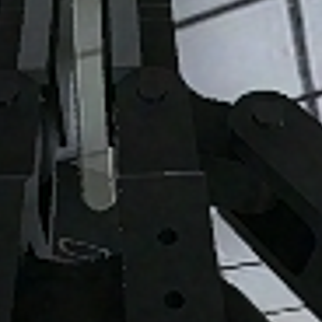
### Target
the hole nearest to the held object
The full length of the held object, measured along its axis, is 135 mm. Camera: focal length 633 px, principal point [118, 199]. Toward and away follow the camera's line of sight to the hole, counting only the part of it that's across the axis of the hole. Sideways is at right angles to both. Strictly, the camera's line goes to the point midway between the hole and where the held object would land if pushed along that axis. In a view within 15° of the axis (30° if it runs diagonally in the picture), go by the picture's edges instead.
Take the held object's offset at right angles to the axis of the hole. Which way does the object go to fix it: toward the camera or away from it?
Toward the camera, 3.6 mm.

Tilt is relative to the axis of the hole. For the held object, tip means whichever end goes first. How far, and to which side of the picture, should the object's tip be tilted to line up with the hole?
23° to the left

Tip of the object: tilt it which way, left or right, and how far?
23° to the left

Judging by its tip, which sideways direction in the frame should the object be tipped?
Left
